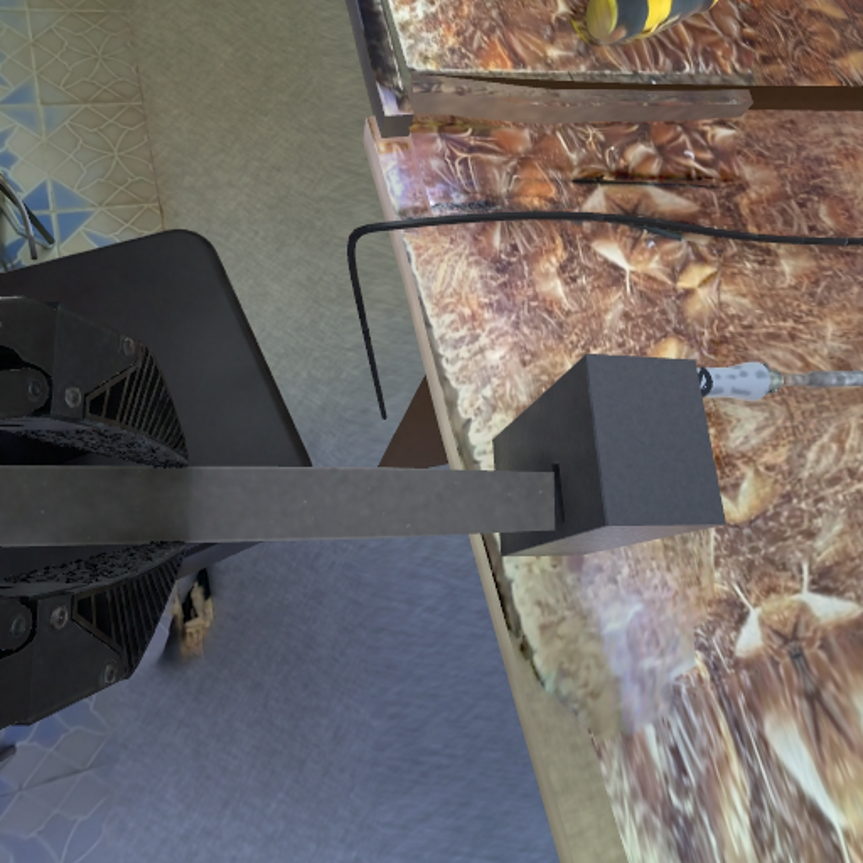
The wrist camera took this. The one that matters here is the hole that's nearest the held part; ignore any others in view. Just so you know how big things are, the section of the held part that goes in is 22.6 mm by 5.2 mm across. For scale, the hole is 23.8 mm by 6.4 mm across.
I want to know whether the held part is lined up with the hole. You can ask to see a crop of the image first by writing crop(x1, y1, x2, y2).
crop(350, 360, 680, 690)
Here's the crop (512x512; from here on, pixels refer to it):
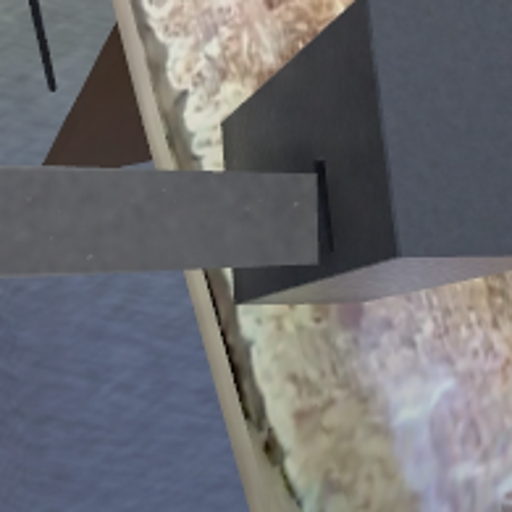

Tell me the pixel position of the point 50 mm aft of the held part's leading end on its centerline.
(111, 220)

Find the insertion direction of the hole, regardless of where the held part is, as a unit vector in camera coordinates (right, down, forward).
[0.98, 0.02, 0.21]

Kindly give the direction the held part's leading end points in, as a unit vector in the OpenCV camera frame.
[0.98, 0.01, 0.21]

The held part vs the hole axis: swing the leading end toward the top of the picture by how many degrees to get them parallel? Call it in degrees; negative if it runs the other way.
0

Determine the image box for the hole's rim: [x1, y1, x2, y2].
[313, 154, 334, 255]

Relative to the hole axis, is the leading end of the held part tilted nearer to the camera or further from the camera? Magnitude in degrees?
0°

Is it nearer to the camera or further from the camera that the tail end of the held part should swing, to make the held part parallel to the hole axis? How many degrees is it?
0°

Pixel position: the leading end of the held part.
(313, 218)

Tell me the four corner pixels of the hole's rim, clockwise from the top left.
(313, 160), (323, 154), (334, 251), (323, 255)

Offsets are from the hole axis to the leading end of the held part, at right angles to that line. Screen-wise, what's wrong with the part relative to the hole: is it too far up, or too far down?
It's too far down on the screen.

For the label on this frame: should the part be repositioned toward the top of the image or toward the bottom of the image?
Top

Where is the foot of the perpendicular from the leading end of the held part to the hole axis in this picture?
(311, 204)

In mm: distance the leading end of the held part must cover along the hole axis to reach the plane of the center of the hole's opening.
3.1 mm

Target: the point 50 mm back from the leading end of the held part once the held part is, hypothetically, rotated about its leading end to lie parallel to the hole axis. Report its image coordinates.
(112, 219)

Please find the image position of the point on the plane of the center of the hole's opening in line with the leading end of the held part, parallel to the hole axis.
(324, 218)

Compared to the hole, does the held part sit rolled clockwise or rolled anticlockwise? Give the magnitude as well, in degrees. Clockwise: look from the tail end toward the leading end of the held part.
Clockwise, 12°

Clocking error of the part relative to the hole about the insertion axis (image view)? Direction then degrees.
CW 12 deg
